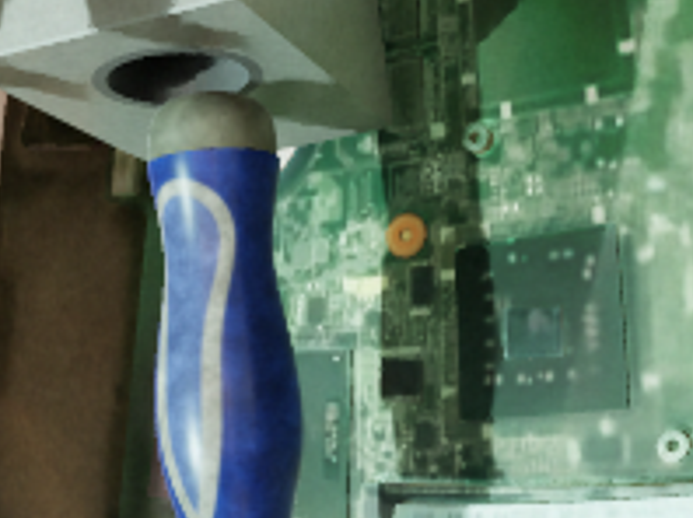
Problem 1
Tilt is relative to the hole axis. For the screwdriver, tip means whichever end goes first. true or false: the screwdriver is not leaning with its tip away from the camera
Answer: true
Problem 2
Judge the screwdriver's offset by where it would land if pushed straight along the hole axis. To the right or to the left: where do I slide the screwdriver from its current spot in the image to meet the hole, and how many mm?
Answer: To the left, 5.6 mm
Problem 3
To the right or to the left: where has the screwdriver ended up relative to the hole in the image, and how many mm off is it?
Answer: To the right, 5.6 mm
